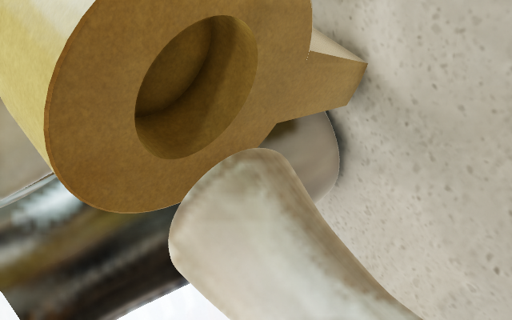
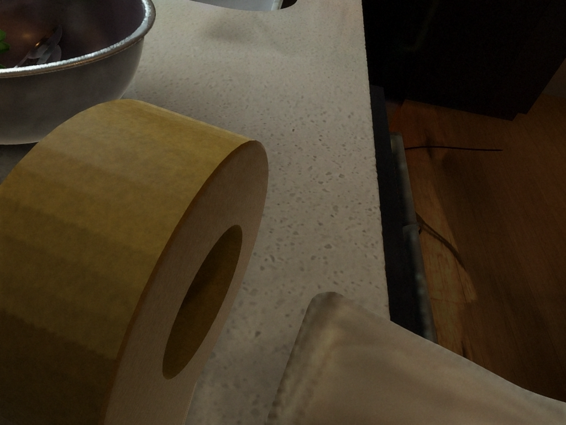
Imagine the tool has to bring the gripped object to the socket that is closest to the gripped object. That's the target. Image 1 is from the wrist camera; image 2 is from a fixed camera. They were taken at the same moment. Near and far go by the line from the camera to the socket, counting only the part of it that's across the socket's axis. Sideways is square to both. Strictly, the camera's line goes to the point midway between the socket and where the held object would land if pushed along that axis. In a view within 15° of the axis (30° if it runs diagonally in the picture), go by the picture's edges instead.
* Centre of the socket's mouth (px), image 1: (200, 92)
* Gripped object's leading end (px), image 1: (221, 204)
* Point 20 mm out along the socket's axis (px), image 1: (240, 128)
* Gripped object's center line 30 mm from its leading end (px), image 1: (289, 275)
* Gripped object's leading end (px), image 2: (282, 372)
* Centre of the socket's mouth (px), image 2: (208, 297)
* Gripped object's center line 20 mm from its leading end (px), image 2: (364, 407)
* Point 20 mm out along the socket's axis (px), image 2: (270, 323)
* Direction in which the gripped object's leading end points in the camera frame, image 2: [-0.93, -0.34, 0.13]
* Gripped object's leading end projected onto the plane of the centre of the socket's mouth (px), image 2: (176, 328)
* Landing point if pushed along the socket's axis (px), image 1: (169, 150)
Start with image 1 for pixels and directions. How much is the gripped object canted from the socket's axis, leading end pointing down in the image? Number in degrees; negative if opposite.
0
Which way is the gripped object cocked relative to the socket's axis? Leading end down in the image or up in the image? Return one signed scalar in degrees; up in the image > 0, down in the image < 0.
0
